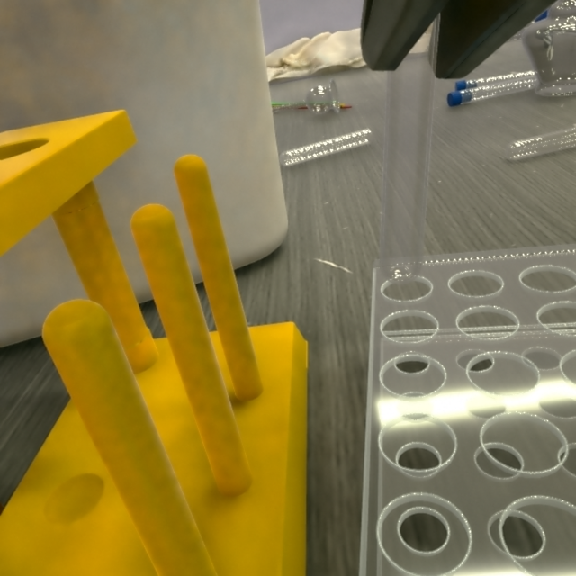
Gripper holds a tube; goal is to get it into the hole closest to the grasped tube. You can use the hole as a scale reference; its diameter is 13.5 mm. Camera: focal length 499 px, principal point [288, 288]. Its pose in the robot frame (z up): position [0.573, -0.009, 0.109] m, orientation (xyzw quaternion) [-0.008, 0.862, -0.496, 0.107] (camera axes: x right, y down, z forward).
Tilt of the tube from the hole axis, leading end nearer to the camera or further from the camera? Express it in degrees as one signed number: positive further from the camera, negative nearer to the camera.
-14
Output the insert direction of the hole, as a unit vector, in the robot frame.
[0.00, 0.00, -1.00]
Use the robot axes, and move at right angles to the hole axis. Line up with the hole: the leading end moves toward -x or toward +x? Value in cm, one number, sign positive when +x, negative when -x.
-0.19
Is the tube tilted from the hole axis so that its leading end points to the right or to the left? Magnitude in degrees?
7° left
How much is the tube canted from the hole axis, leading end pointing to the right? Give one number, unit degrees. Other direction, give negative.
-7
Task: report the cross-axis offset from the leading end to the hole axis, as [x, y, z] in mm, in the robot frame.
[-1.9, -2.4, 0.0]
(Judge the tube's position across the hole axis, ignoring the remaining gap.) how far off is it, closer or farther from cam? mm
closer, 2.5 mm
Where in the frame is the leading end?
[399, 283]
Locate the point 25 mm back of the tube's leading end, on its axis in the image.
[404, 193]
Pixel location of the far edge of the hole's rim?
[405, 275]
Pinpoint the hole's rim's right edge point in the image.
[431, 285]
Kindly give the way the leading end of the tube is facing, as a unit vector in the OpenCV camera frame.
[0.01, 0.96, 0.29]
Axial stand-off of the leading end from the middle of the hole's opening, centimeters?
0.28 cm
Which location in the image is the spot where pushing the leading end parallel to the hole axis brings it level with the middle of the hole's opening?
[400, 292]
